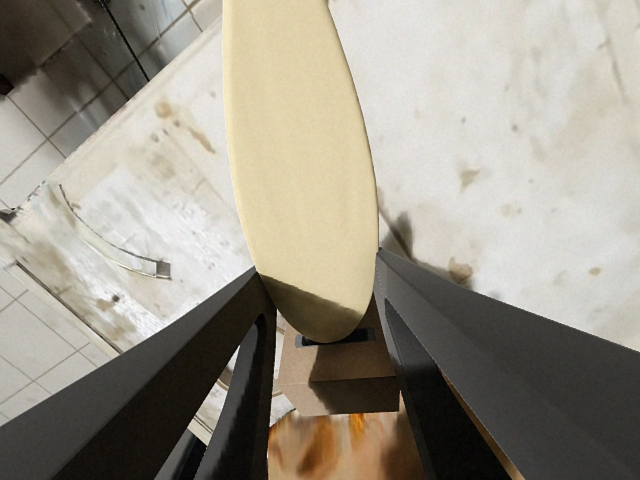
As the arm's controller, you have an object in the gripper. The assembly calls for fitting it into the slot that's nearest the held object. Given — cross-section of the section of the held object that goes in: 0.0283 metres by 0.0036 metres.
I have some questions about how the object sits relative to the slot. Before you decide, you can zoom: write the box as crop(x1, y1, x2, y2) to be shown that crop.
crop(110, 70, 470, 430)
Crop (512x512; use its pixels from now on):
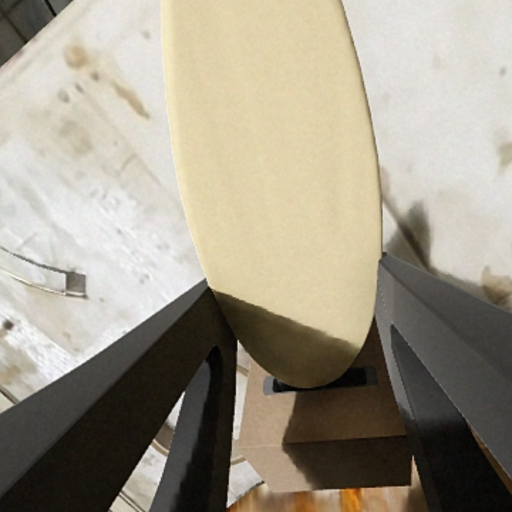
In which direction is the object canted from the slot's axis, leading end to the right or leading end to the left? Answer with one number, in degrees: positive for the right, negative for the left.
-4
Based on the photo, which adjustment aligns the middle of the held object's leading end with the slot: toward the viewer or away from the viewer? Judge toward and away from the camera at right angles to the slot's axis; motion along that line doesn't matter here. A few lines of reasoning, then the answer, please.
Leading end at x=316, y=381, slot at x=318, y=380
Gap along the axis ≈ 6.0 mm
Pushed straight in, it lands at x=319, y=391
Its miss has a component of 10.7 px toward the viewer
Scale that way ≈ 3.09 px/mm
Offset = 10.7 / 3.09 = 3.5 mm
=> away
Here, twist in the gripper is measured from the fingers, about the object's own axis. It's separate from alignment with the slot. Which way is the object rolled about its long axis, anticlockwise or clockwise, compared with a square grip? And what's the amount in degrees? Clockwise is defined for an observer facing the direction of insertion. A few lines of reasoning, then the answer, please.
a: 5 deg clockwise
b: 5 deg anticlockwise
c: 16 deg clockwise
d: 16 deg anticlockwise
Across its leading end, its midline runs from x=298, y=385 to x=333, y=378
Square in the fingers, that would run from x=298, y=383 to x=333, y=379
So it's rolled about 5° anticlockwise
=> b
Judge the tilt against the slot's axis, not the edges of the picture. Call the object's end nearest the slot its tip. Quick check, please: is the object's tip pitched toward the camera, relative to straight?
No
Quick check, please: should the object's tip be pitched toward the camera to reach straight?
Yes
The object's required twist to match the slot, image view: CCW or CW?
CW
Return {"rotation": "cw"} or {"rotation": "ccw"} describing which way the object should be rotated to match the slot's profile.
{"rotation": "cw"}
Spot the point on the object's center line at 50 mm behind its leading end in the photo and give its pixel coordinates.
x=296, y=268
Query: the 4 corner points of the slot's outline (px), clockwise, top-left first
x=273, y=377, x=365, y=367, x=368, y=384, x=271, y=393
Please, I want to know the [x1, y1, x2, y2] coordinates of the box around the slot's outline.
[271, 367, 368, 393]
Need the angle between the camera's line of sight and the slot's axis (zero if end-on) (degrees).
30 deg
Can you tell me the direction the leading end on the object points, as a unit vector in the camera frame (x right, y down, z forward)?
[0.11, 0.72, 0.68]
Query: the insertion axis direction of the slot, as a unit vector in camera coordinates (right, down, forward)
[0.20, 0.77, 0.60]
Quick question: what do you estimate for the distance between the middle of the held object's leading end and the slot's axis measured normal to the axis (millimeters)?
3.6 mm
